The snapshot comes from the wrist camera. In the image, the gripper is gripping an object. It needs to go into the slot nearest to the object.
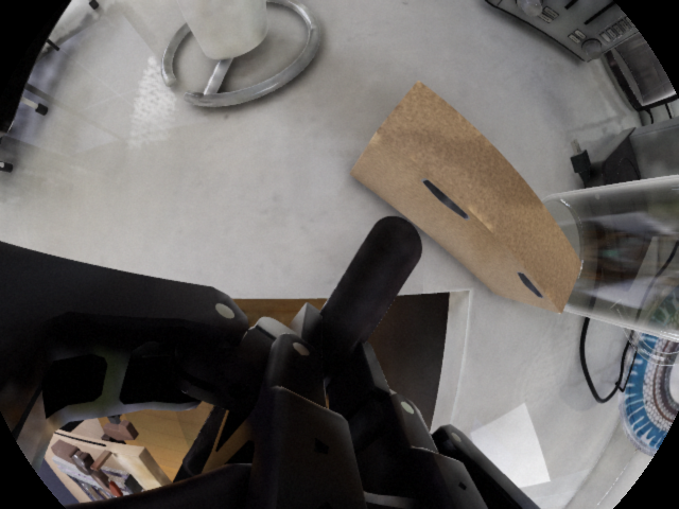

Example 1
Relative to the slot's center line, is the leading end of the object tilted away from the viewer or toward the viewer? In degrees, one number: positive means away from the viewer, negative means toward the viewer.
+12.0
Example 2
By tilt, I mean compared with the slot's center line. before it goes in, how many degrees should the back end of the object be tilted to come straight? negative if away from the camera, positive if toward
-12.0°
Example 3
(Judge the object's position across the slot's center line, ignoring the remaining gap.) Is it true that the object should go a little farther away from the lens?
Yes
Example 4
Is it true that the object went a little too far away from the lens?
No
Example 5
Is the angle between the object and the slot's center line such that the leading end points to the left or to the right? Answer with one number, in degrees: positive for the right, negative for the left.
-2.8
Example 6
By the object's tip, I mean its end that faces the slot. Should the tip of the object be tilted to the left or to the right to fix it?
The tip should be tilted to the right.
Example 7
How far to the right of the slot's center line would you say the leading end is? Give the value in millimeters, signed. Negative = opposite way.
-8.6
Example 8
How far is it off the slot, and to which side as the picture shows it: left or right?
8.6 mm to the left
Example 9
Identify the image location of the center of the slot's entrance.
(445, 200)
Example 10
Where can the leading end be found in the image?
(408, 223)
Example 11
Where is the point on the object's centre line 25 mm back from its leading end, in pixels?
(380, 269)
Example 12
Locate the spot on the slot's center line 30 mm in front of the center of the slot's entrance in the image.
(413, 252)
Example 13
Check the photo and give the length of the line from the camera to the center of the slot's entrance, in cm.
12.7 cm
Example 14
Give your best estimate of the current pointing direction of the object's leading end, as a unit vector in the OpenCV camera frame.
[0.55, -0.80, 0.24]
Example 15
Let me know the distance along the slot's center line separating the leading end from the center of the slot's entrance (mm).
21.3 mm
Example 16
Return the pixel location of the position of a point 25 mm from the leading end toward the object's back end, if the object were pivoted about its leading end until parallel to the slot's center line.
(377, 270)
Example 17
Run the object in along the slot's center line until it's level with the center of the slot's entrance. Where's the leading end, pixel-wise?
(432, 186)
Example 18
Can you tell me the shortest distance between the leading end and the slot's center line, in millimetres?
9.9 mm
